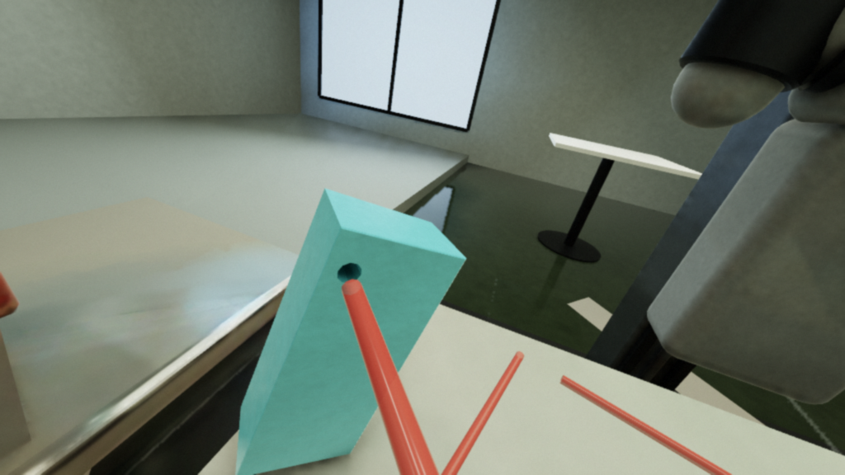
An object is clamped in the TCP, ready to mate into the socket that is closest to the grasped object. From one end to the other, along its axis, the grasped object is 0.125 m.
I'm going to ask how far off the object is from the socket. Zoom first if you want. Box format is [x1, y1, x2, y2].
[280, 230, 420, 370]
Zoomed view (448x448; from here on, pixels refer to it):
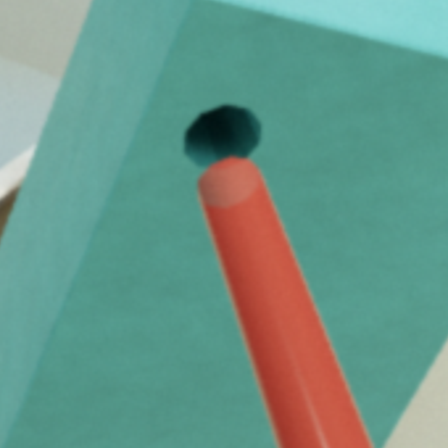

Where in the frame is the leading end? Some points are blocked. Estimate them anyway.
[229, 182]

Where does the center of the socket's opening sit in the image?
[223, 137]

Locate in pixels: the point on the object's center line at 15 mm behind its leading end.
[275, 312]

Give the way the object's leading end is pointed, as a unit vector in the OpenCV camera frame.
[-0.42, -0.51, 0.75]

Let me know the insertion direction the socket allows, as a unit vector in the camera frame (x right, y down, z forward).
[-0.41, -0.49, 0.77]

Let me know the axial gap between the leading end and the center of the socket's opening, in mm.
3.3

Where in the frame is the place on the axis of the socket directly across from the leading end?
[231, 160]

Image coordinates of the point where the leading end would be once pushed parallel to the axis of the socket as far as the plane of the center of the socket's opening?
[220, 159]

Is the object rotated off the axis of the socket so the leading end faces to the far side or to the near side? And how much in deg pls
1.5° to the near side

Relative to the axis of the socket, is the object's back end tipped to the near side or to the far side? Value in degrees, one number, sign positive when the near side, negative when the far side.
-1.5

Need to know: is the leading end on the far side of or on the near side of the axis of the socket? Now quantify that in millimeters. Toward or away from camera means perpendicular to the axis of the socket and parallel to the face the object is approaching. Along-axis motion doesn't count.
2.2 mm to the far side

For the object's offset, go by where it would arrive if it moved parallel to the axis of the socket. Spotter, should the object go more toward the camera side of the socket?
Yes
